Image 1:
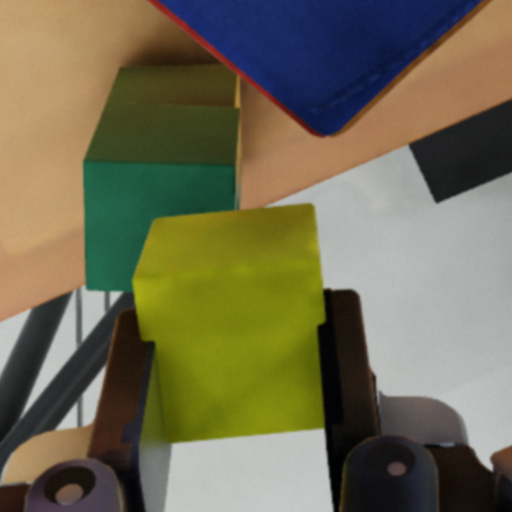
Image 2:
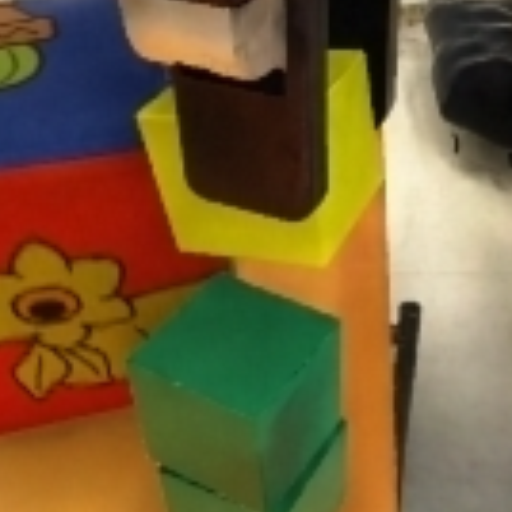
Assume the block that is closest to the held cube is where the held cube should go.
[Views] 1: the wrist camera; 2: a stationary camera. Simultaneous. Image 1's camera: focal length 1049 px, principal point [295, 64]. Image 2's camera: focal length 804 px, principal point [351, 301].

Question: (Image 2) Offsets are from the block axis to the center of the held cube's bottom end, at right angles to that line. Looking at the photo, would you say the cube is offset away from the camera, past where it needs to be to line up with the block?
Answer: Yes
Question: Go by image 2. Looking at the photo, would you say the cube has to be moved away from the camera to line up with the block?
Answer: No
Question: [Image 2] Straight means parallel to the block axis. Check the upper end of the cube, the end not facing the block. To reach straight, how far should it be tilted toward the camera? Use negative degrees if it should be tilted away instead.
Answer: 5°
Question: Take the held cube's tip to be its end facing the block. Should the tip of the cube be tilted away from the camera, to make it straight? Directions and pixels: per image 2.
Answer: Yes
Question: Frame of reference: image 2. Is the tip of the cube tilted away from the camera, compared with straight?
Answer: No
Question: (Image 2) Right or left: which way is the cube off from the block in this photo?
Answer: It's off to the right.
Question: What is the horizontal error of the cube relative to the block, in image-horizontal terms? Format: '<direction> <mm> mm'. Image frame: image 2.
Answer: right 11 mm
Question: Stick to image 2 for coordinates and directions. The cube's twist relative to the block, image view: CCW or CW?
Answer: CCW
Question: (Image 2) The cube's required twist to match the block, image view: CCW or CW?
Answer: CW
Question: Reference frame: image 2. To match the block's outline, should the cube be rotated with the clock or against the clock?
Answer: with
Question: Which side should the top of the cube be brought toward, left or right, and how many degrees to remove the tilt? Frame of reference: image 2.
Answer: Right, 7°
